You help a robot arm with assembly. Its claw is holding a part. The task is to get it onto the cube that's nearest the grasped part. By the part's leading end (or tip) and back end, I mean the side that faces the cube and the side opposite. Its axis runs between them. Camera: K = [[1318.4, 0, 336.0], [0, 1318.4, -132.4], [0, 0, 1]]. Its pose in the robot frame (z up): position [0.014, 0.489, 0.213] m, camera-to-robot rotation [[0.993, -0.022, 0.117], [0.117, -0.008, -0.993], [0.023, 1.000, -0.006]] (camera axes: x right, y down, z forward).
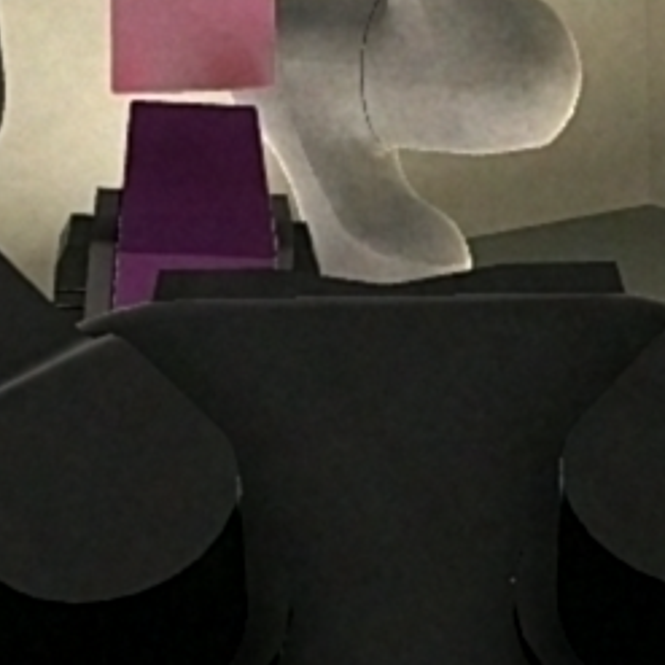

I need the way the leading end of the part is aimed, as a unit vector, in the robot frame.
[0.10, 0.32, -0.94]

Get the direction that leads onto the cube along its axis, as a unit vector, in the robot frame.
[0.00, 0.00, -1.00]

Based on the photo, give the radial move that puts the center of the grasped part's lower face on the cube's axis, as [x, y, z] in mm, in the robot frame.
[-0.3, -0.2, 0.0]

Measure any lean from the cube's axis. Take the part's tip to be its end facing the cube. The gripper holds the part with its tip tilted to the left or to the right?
The tip is tilted to the right.

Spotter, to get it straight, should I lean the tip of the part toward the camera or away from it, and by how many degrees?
Away from the camera, 18°

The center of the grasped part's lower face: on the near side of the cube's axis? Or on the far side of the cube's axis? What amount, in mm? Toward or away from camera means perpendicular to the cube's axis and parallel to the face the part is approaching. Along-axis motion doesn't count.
Hard to tell from this view: somewhere between 3.0 mm to the near side and 13.0 mm to the far side. A closer look or another angle would help.
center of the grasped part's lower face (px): (195, 169)
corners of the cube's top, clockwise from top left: (117, 71), (265, 66), (276, 90), (108, 97)
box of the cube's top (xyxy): [108, 66, 276, 97]
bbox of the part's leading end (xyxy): [117, 98, 278, 256]
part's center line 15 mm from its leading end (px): (190, 229)
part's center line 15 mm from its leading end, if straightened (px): (197, 239)
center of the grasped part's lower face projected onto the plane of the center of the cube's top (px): (193, 80)
